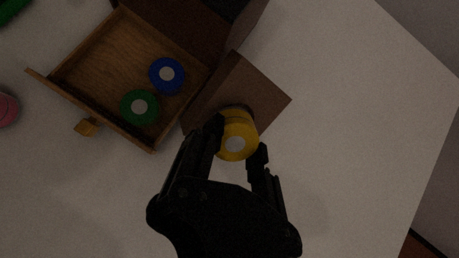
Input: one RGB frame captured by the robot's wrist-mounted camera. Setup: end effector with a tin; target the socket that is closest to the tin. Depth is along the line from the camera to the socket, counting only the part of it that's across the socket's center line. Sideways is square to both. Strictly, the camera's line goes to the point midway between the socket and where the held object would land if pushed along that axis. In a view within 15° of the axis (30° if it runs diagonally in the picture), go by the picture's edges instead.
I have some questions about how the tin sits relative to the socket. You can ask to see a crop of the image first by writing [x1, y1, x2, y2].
[170, 60, 270, 160]
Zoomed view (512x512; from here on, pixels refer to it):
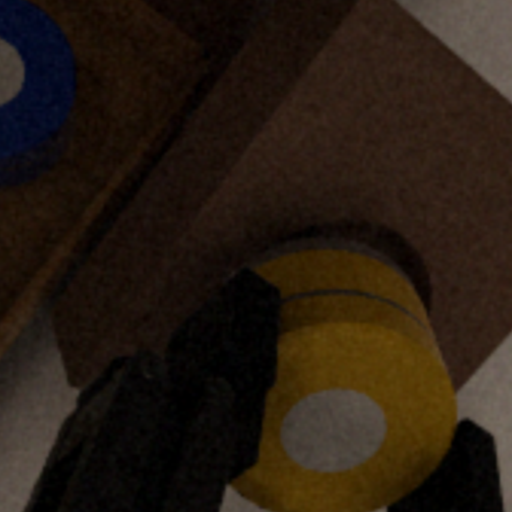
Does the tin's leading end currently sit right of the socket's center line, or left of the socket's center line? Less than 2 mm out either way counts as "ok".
left
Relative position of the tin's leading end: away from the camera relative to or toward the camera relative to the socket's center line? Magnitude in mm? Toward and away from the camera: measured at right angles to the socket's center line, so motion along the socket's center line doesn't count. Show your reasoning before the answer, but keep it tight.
Leading end at [315, 333], socket at [325, 324]
Gap along the axis ≈ 13.2 mm
Pushed straight in, it lands at [290, 294]
Its miss has a component of 44.5 px toward the camera
Scale that way ≈ 4.23 px/mm
Offset = 44.5 / 4.23 = 10.5 mm
Final answer: 10.5 mm toward
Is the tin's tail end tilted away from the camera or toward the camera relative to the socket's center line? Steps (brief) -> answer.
Leading end at [315, 333]
20 mm back along its center line: [328, 403]
If it were straight, that would be at [358, 402]
The difference has a component of 12.6 px toward the camera
At about 4.61 px/mm, that's 12.6 / 4.61 = 2.7 mm
Its tail end leans asin(2.7 / 20) = 8° that way, so its leading end points away from the camera
Final answer: toward
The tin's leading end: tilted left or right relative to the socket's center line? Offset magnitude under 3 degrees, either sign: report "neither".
right
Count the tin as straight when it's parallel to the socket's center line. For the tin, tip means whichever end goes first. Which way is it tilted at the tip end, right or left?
right
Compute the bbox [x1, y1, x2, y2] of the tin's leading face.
[206, 237, 422, 419]
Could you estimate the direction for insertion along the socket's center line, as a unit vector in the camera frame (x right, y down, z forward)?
[-0.34, -0.55, 0.76]
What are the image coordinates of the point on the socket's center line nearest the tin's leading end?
[351, 363]
